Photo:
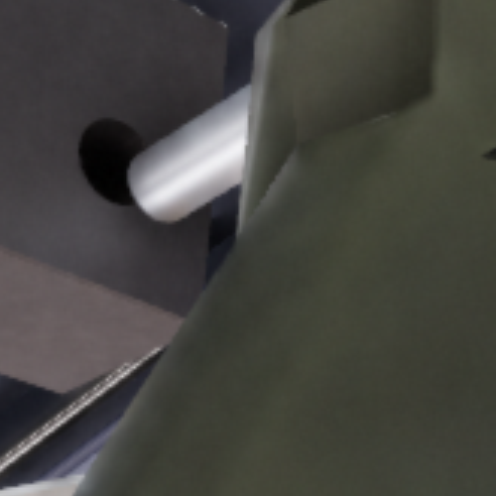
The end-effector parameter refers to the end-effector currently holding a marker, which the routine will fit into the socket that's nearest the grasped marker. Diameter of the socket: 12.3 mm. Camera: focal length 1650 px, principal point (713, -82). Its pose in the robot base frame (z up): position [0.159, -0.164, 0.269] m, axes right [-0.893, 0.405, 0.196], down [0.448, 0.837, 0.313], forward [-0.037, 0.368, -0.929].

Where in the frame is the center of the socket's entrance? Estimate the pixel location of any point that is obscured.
(117, 161)
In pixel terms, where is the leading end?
(154, 189)
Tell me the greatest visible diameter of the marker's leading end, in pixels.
77 px
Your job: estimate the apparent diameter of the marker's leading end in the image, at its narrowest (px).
50 px
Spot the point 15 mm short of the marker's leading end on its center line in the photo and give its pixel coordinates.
(237, 138)
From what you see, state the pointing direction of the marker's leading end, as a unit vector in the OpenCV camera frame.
[-0.82, 0.49, 0.29]
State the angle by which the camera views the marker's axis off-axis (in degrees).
52°
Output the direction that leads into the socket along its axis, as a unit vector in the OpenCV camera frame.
[-0.82, 0.43, 0.39]
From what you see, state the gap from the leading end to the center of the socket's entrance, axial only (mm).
2.2 mm
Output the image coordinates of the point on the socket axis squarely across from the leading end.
(128, 155)
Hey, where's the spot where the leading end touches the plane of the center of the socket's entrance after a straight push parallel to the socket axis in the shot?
(143, 195)
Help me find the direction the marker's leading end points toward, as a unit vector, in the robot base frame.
[0.94, 0.19, -0.28]
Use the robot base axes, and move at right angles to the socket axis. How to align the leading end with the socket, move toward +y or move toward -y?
-y
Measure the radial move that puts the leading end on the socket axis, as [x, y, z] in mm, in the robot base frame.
[0.6, -5.6, -1.0]
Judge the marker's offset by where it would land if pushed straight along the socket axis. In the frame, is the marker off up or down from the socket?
down
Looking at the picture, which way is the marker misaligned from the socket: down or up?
Down
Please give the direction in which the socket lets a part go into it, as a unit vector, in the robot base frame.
[0.91, 0.17, -0.39]
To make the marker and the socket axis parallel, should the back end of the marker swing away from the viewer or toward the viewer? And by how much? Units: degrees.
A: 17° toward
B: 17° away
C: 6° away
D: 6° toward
D
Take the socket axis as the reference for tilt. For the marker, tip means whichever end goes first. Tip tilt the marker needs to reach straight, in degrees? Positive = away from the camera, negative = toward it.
+6°
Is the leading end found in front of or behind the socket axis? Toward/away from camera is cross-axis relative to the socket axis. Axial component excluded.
behind
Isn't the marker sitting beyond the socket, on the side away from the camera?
Yes
